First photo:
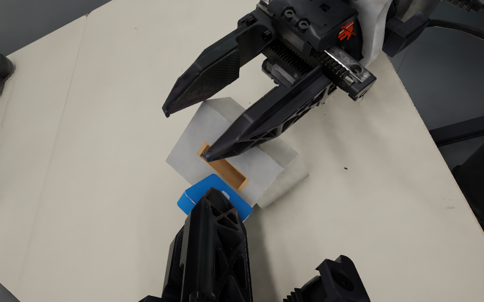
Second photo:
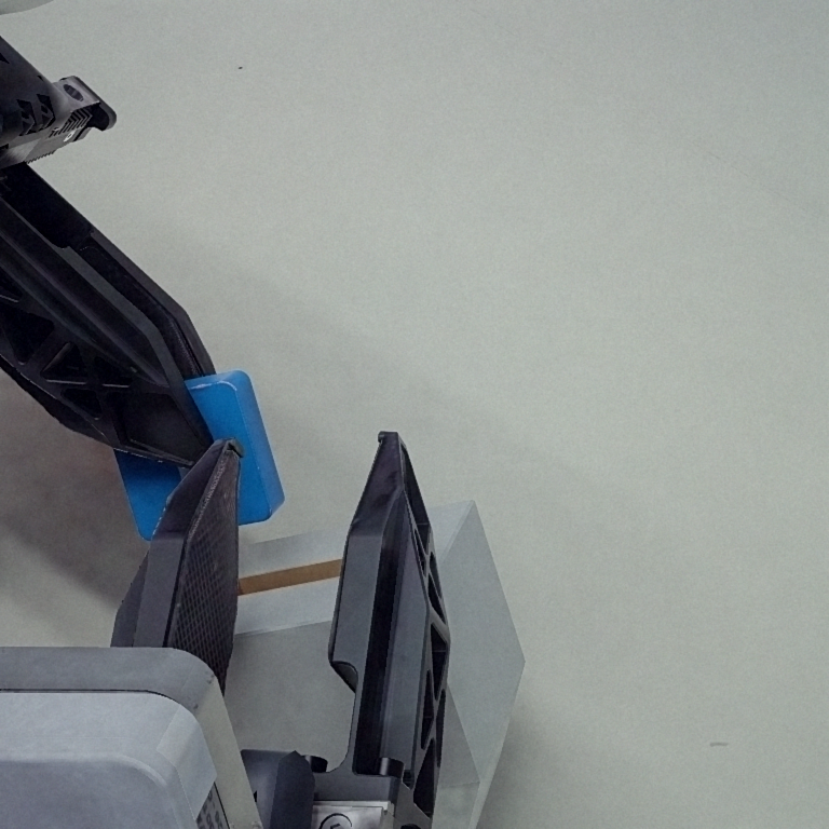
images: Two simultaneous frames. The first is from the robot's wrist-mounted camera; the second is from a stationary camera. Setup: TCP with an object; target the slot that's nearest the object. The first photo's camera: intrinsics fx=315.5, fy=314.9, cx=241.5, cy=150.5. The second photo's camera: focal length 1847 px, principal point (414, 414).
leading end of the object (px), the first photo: (229, 195)
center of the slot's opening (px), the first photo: (222, 166)
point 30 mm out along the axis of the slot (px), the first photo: (199, 180)
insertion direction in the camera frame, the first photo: [0.37, -0.21, 0.91]
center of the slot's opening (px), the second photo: (298, 575)
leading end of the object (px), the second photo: (214, 524)
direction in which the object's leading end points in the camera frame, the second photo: [0.26, 0.94, 0.22]
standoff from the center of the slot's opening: 14 mm
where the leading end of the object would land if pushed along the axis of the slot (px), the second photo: (235, 581)
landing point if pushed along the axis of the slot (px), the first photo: (238, 188)

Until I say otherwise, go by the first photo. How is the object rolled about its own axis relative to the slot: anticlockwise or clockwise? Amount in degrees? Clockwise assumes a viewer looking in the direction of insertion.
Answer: 0 deg

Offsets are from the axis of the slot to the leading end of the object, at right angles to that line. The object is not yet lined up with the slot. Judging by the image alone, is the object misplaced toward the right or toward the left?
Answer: Toward the right

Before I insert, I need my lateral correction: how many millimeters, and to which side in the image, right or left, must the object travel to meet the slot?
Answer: 11 mm, left

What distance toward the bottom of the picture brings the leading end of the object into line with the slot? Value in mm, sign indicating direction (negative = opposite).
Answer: -13

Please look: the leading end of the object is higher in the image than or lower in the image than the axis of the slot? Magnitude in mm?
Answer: lower, 13 mm

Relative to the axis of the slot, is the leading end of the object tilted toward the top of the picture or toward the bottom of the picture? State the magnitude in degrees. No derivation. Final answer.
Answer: up, 3 deg

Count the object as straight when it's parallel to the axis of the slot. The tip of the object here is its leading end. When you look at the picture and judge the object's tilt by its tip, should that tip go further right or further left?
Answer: The tip should go further left.

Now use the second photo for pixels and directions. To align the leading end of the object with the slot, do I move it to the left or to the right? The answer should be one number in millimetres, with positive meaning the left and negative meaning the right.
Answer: -14

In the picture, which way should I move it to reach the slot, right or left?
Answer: right

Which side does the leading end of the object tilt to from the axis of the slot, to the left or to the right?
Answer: left

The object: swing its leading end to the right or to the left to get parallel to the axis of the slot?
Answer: right
